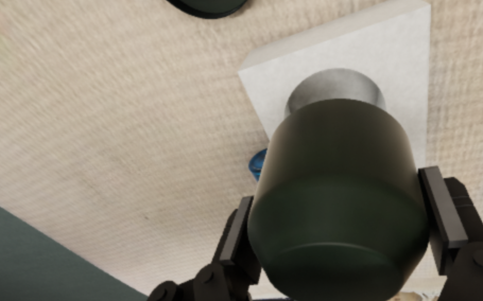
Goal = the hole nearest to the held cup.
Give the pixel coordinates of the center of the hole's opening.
(334, 122)
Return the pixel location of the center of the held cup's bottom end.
(336, 168)
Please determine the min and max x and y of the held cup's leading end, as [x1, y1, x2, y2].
[267, 98, 411, 215]
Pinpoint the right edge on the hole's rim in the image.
(386, 115)
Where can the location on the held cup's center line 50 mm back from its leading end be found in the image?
(333, 244)
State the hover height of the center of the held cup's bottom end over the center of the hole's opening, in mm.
70.2 mm
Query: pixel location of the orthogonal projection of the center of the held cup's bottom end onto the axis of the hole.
(339, 183)
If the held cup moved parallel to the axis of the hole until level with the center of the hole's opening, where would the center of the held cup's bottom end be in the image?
(331, 108)
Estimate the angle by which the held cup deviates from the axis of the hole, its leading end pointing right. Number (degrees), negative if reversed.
+4.0
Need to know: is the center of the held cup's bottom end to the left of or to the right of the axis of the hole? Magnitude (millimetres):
Left, 1.1 mm
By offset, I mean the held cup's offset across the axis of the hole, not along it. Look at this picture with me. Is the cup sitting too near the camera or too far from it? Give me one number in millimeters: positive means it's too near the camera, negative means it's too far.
+11.1 mm
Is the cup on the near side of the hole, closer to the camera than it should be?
Yes
